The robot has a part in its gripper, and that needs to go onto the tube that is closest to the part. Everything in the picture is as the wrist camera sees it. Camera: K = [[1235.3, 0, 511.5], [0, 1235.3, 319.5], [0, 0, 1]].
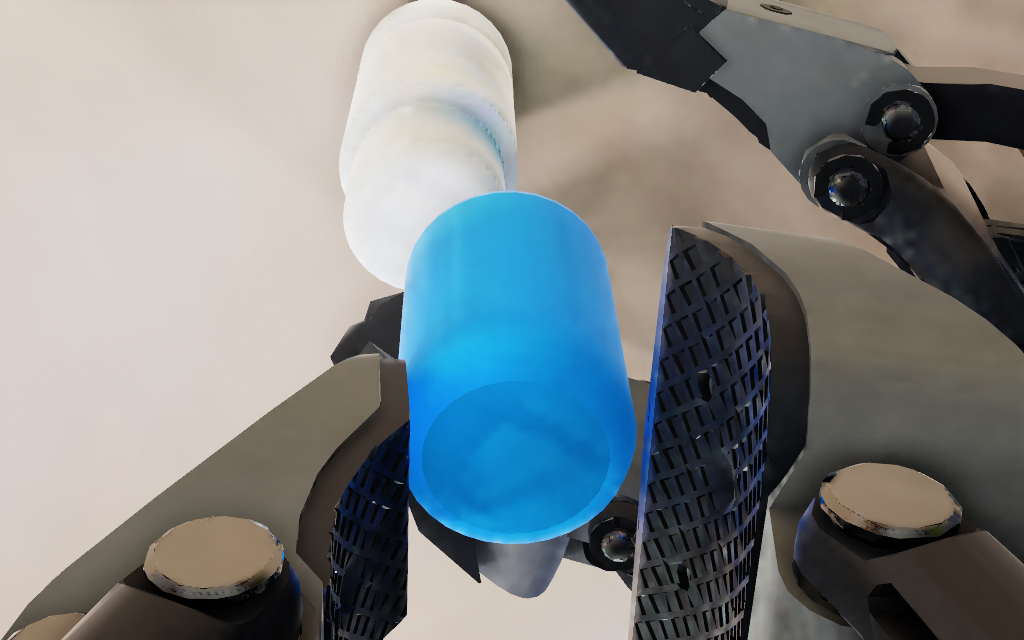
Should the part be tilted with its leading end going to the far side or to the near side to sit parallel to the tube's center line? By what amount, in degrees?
1° to the near side

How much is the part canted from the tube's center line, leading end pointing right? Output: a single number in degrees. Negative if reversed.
0

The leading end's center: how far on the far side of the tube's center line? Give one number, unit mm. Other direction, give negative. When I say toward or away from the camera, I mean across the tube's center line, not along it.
-1

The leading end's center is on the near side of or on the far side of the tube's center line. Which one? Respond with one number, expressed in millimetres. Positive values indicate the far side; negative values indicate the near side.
-1
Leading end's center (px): [507, 282]
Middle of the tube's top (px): [425, 224]
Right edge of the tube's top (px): [507, 226]
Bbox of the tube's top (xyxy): [342, 148, 507, 296]
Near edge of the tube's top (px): [424, 147]
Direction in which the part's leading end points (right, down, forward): [-0.03, -0.50, 0.87]
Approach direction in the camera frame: [-0.03, -0.51, 0.86]

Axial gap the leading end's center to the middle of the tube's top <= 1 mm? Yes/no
No
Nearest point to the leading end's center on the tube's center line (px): [420, 285]
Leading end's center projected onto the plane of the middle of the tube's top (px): [504, 222]
